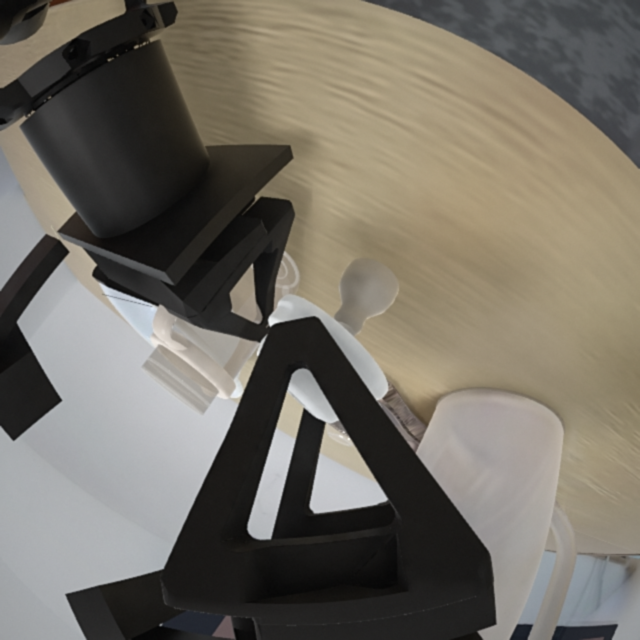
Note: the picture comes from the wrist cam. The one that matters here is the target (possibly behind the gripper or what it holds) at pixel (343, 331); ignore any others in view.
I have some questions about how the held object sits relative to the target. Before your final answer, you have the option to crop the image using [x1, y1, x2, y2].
[210, 250, 420, 460]
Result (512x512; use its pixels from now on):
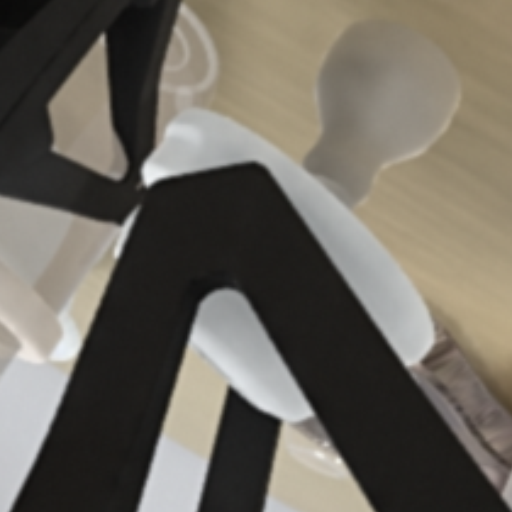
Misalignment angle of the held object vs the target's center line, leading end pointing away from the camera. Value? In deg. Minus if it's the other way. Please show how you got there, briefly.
If it were straight, the held object would be seen about 64° from end-on
It's seen about 76° from end-on
Its rear end leans 76 - 64 = 12° farther from the camera, so its leading end points closer to the camera
=> -12
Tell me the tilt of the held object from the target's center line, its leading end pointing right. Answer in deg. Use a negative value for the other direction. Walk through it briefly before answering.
Leading end at [303, 233]
20 mm back along its center line: [211, 329]
If it were straight, that would be at [238, 342]
The difference has a component of 30.4 px left
At about 6.97 px/mm, that's 30.4 / 6.97 = 4.4 mm
Its rear end leans asin(4.4 / 20) = 13° that way, so its leading end points right
=> +13
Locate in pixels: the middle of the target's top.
[324, 197]
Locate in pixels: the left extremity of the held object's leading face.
[181, 121]
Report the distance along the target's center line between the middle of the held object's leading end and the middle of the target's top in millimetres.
8.3 mm
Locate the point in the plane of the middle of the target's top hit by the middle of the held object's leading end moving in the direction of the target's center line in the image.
[327, 191]
